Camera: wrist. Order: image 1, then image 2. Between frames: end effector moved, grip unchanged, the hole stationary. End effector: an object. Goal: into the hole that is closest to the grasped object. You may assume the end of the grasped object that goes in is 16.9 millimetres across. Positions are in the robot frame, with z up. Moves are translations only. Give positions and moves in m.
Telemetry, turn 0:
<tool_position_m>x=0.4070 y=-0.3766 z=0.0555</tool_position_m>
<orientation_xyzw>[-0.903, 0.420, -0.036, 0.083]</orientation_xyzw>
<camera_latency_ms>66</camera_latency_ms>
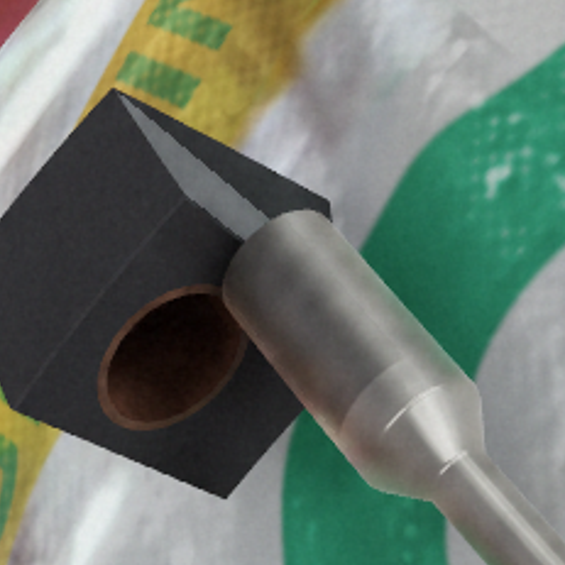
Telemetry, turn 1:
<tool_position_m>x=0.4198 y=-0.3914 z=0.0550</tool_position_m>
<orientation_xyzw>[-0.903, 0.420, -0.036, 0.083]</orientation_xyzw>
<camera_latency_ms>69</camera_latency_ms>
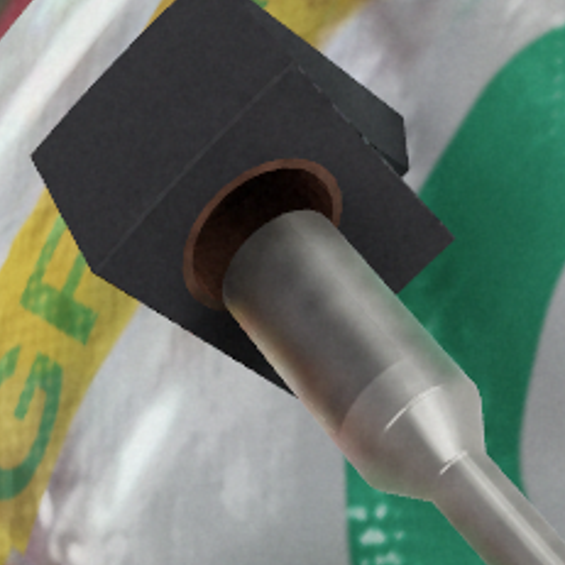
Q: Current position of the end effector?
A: x=0.4198 y=-0.3914 z=0.0550
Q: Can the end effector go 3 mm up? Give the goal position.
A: x=0.4198 y=-0.3914 z=0.0580
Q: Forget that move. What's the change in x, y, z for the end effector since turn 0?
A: x=0.0128 y=-0.0148 z=-0.0005
